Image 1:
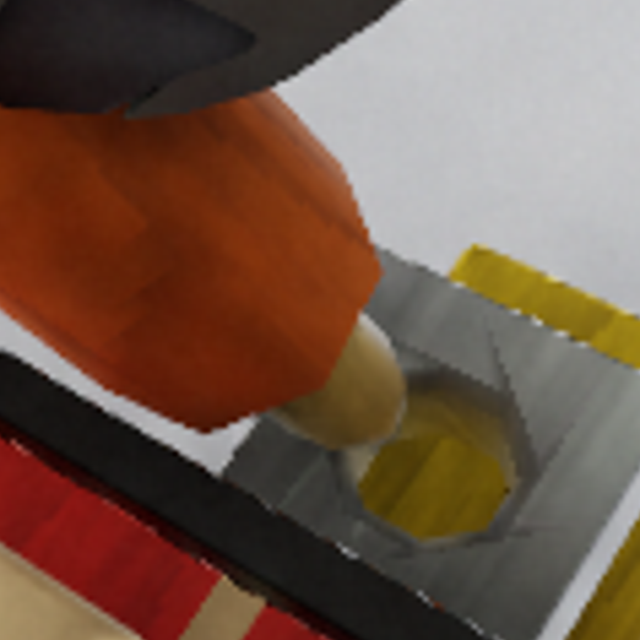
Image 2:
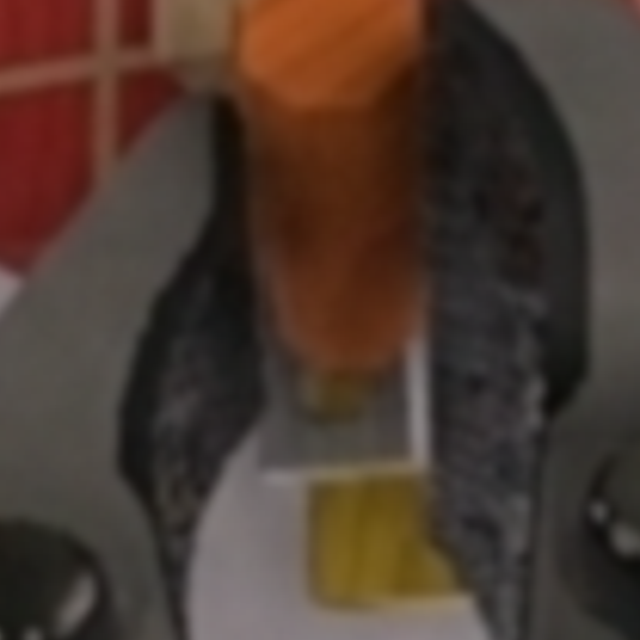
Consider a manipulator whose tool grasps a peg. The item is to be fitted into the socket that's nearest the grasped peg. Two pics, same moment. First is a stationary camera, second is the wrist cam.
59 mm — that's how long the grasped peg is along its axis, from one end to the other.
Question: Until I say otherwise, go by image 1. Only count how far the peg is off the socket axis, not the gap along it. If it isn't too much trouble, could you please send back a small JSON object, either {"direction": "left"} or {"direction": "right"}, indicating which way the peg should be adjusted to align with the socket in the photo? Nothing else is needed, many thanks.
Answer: {"direction": "right"}

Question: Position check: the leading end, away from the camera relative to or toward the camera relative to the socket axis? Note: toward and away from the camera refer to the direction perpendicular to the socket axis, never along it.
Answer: Away

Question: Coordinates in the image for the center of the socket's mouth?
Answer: (430, 455)

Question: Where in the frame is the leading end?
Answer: (370, 414)

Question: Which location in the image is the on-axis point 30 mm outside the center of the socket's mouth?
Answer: (399, 124)

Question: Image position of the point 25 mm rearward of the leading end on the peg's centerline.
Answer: (122, 188)

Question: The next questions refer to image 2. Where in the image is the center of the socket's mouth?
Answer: (332, 378)

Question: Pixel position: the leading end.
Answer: (358, 372)

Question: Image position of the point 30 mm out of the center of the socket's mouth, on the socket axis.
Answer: (221, 310)

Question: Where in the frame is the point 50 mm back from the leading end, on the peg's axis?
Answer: (333, 95)

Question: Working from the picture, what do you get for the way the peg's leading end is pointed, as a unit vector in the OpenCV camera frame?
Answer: [0.08, 0.50, 0.86]

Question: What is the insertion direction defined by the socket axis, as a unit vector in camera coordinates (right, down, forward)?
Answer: [0.34, 0.30, 0.89]

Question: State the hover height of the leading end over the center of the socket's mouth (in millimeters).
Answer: 1.2 mm

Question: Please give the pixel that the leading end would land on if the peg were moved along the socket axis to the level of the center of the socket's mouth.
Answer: (361, 375)

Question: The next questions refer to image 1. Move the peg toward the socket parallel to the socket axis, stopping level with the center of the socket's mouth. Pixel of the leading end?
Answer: (371, 424)

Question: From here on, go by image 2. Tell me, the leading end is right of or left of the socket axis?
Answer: Right

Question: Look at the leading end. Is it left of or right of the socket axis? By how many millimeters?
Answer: Right, 3.0 mm
